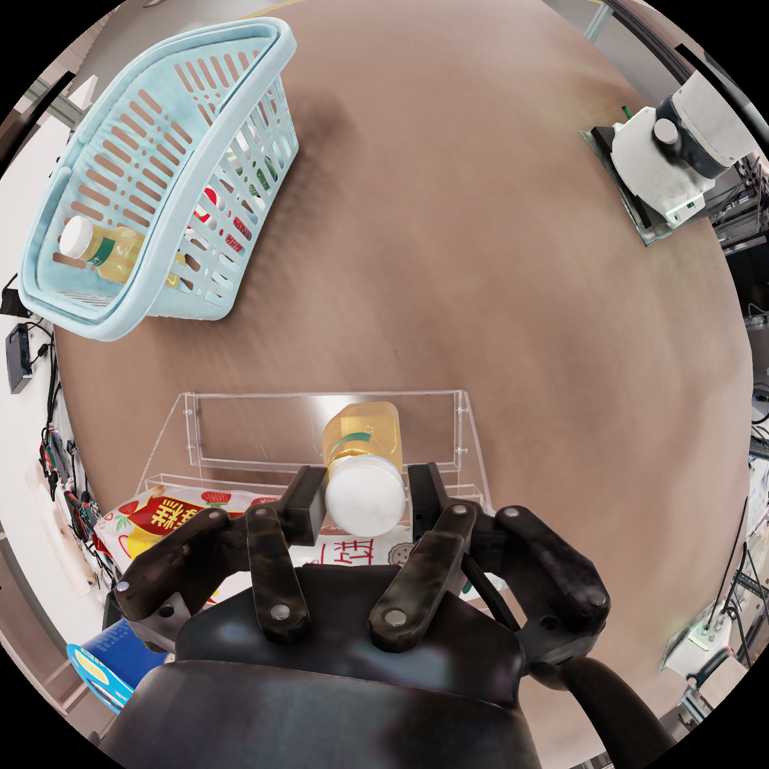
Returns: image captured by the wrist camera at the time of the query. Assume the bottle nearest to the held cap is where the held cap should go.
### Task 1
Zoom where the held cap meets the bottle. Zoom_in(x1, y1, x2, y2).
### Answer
zoom_in(260, 400, 430, 570)
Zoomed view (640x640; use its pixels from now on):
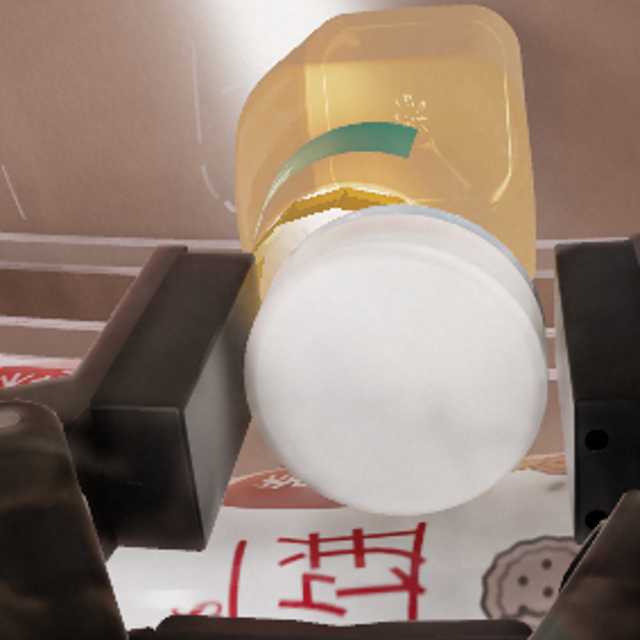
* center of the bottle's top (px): [345, 317]
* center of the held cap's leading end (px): [403, 338]
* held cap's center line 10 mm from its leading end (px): [398, 367]
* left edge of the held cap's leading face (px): [266, 300]
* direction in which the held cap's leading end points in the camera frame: [0.02, -0.05, 1.00]
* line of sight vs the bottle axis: 22°
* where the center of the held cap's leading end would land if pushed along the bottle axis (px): [407, 317]
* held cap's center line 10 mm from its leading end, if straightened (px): [397, 366]

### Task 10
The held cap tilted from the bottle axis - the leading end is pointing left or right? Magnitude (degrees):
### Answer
0°

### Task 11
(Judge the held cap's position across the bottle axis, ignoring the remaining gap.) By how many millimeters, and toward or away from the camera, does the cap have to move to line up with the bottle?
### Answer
2.6 mm away from the camera.
